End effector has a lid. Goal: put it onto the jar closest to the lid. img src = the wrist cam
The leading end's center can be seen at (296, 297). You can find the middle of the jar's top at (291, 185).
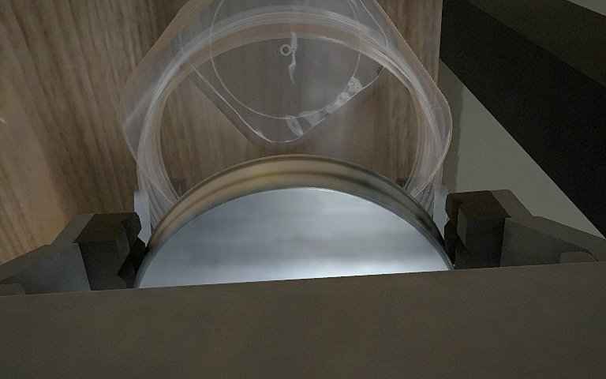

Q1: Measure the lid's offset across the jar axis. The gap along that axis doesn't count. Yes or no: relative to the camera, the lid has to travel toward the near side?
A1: Yes
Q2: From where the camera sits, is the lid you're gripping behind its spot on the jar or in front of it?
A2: Behind
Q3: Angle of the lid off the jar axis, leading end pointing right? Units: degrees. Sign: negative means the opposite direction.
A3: 1
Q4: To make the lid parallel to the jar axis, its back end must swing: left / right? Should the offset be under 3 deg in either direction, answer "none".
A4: none
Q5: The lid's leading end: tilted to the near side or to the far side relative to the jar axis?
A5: far side
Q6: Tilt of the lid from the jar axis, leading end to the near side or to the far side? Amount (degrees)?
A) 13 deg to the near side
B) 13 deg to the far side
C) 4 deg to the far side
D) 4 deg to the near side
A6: C
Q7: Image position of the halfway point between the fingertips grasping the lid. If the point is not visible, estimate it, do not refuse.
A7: (293, 224)
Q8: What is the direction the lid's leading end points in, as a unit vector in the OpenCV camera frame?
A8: [-0.02, -0.43, 0.90]
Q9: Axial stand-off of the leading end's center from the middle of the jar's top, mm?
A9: 5.3 mm
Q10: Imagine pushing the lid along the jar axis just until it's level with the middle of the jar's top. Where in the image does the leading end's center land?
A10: (296, 284)
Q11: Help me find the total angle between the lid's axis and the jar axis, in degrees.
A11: 4 deg
